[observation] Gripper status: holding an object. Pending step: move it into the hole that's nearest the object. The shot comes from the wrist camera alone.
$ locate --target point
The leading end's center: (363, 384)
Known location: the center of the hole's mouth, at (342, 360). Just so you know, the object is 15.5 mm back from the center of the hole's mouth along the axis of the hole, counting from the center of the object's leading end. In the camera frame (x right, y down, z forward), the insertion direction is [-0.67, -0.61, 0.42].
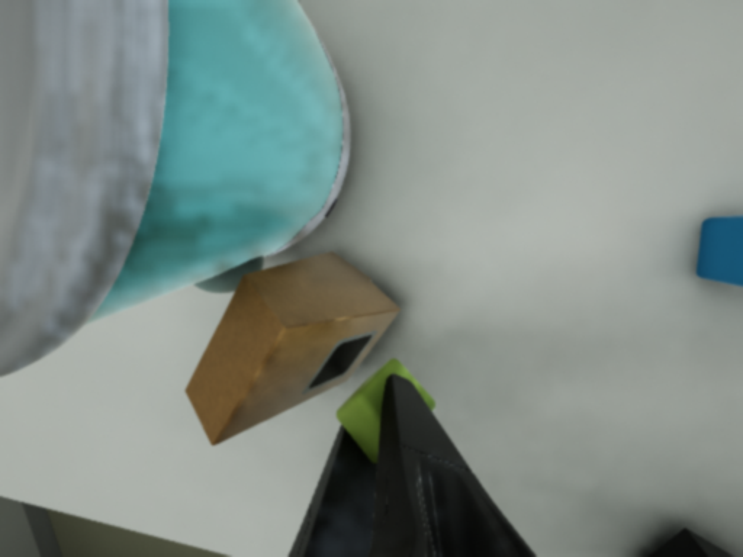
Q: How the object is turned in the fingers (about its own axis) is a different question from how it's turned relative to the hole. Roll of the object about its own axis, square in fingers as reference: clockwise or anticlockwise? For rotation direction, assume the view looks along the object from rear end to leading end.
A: anticlockwise

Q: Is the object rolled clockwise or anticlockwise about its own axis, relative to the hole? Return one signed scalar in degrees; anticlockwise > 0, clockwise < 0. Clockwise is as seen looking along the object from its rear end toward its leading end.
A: 23

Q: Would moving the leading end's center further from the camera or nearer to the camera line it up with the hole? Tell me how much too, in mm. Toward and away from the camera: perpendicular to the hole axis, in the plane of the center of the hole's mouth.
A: Hard to tell from this view: probably between 3.0 mm further and 13.0 mm further. I'd look again from closer, or from another side.

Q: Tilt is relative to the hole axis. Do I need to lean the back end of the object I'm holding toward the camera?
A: Yes.

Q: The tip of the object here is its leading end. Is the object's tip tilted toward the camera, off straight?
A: Yes.

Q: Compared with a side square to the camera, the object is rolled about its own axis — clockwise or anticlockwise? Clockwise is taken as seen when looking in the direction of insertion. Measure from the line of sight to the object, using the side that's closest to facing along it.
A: clockwise

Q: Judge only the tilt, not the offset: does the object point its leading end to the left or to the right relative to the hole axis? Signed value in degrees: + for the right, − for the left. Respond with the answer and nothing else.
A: 0
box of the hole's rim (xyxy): [306, 334, 373, 390]
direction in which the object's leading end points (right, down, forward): [-0.67, -0.71, 0.20]
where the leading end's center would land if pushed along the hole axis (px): (341, 357)
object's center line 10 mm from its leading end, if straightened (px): (380, 403)
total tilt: 14 degrees
